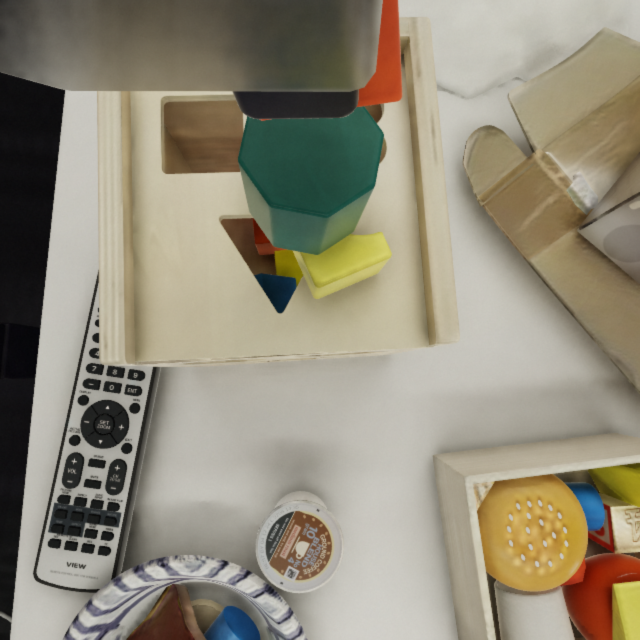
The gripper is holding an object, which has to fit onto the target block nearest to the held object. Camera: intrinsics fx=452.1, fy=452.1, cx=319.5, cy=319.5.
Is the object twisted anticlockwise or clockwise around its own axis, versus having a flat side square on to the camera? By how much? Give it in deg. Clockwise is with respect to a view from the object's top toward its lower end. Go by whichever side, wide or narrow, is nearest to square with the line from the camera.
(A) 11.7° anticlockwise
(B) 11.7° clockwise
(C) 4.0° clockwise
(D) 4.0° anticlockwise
B

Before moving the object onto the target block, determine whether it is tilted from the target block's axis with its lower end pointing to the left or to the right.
Right

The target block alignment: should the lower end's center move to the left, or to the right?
Left

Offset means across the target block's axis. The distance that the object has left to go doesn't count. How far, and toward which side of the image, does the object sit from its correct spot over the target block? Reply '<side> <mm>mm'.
right 2.5mm

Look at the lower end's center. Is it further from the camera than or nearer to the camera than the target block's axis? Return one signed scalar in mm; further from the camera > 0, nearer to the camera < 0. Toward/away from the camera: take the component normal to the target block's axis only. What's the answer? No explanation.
5.9

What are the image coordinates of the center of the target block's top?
[311, 145]

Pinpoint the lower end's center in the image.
[327, 50]

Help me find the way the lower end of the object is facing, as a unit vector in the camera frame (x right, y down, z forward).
[0.20, 0.14, 0.97]

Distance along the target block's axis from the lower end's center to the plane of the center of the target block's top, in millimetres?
29.1 mm

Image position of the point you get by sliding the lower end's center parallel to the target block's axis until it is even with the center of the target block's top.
[321, 125]

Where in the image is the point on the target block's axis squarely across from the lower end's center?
[313, 76]

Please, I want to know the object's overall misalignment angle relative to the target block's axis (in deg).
13.8
